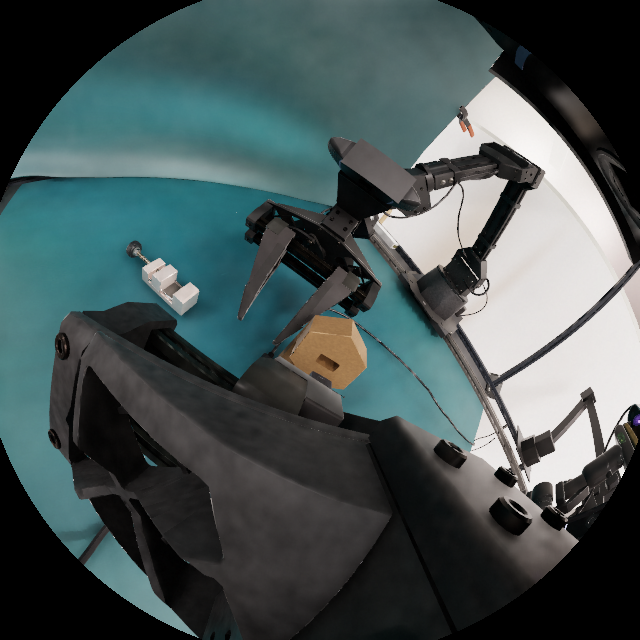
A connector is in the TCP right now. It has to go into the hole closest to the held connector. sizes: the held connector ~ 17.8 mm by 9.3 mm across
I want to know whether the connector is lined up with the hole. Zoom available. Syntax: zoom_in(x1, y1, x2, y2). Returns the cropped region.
zoom_in(290, 320, 390, 420)
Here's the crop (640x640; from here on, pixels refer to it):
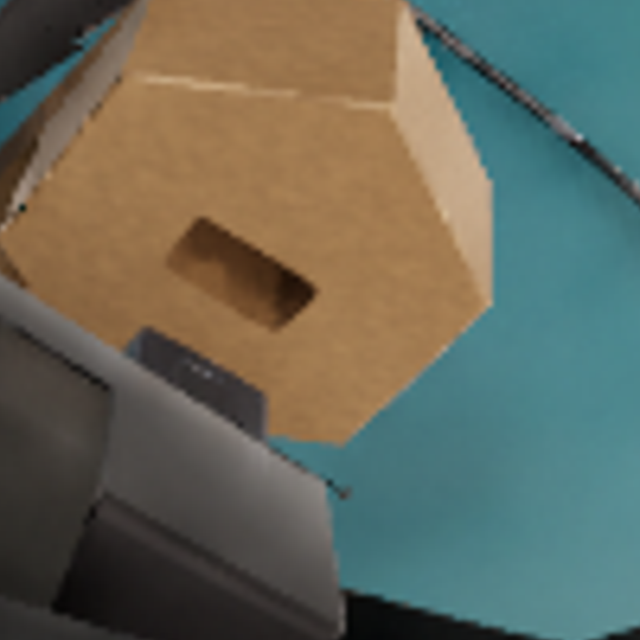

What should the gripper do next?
Tilt the connector's rear end 3° left and 8° to the far side, pivoting on its leading end. Shift the connector 3.3 mm right. Then guide it straight in.
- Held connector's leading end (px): (187, 383)
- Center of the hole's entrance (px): (240, 276)
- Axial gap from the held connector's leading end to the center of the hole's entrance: 21.5 mm
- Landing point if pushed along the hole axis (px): (215, 270)
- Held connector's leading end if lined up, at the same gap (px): (215, 390)
